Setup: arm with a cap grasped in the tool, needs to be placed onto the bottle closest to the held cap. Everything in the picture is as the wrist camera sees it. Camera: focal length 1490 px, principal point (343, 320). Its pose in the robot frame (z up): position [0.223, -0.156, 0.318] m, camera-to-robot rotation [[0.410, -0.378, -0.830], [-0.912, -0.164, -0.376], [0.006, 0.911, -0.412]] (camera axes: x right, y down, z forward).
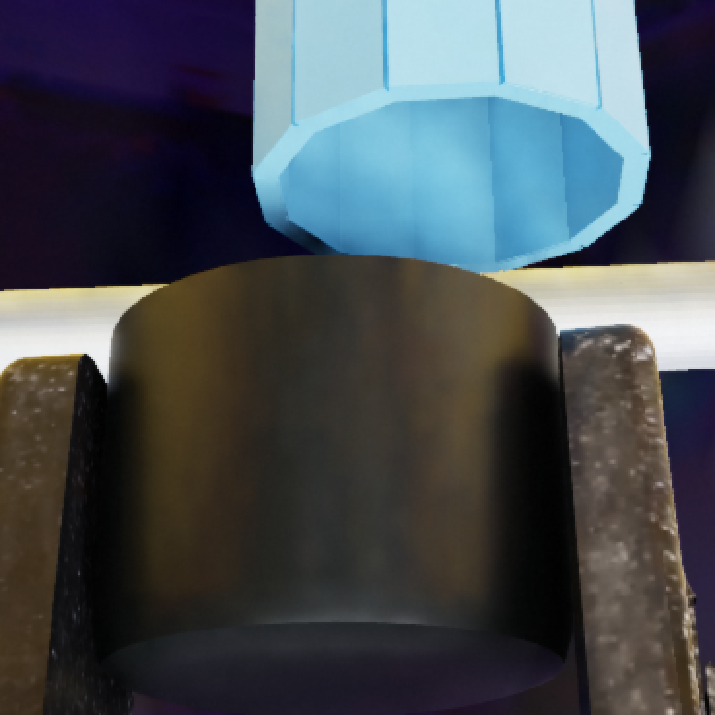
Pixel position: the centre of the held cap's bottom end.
(334, 351)
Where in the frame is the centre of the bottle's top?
(450, 191)
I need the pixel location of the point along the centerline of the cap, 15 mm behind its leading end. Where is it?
(336, 523)
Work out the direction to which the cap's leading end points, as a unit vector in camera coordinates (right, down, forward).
[-0.01, -0.92, 0.40]
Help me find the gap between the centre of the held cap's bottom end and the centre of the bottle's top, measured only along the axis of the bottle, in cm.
0.95
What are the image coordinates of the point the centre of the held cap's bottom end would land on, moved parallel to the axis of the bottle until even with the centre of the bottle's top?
(333, 251)
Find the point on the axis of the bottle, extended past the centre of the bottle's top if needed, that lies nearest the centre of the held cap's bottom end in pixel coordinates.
(454, 297)
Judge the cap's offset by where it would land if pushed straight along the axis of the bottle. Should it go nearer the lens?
Yes
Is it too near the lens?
No
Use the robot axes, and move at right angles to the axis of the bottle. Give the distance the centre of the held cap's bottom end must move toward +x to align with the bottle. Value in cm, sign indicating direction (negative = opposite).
+1.34
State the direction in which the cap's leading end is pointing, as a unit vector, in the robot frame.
[0.01, 0.01, -1.00]
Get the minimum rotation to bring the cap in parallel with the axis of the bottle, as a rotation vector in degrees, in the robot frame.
[-1, 0, 0]
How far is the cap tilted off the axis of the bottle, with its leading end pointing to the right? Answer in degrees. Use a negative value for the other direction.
0
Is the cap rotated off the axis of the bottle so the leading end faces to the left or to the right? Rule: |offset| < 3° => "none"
none
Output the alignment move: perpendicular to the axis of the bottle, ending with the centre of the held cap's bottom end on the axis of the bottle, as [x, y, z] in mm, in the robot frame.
[13.4, -4.4, 0.0]
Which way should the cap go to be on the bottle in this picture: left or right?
right
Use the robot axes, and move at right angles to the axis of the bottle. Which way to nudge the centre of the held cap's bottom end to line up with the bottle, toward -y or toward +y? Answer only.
-y
